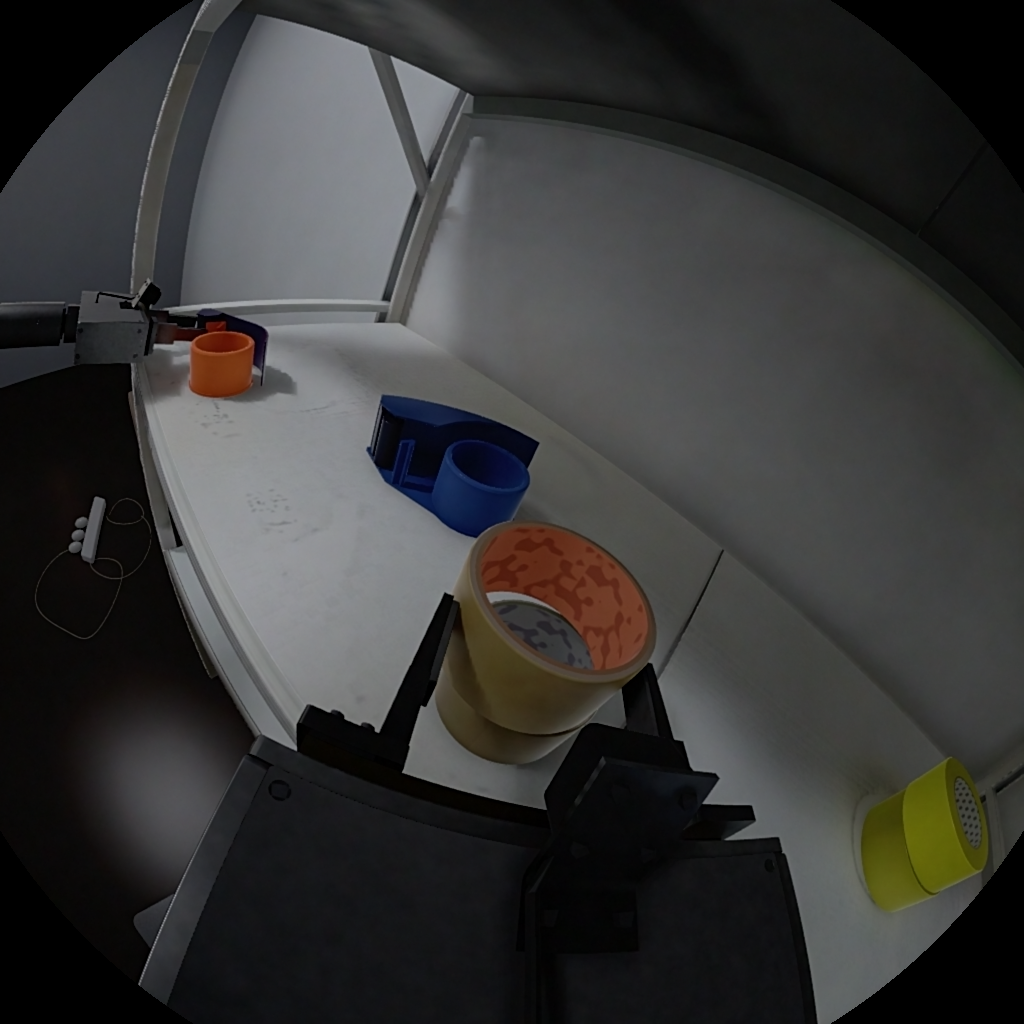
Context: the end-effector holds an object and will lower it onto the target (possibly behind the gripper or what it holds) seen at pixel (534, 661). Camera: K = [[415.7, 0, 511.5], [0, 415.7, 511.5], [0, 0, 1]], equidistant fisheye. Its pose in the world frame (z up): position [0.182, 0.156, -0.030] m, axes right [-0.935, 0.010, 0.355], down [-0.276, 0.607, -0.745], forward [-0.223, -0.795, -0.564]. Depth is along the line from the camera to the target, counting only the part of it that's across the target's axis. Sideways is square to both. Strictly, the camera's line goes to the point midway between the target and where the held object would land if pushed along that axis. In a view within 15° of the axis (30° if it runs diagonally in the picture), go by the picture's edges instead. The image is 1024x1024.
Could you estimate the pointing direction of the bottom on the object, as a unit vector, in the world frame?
[0.02, 0.02, -1.00]

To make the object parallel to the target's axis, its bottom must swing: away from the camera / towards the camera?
Away

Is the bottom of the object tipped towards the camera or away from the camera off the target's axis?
Towards

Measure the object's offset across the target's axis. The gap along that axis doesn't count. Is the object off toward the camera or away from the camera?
toward the camera

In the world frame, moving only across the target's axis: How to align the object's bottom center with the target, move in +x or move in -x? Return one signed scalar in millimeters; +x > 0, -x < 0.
-11

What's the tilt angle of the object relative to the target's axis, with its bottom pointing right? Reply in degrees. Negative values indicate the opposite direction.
0

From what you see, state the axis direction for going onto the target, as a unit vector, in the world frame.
[0.00, 0.00, -1.00]

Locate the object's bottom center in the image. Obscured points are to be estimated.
(524, 652)

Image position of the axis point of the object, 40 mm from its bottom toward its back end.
(562, 600)

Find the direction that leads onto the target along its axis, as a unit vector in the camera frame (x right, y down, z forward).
[-0.35, 0.75, 0.56]

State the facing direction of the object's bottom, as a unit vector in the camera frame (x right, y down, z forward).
[-0.37, 0.75, 0.54]

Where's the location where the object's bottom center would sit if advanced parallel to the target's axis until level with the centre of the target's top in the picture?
(513, 666)
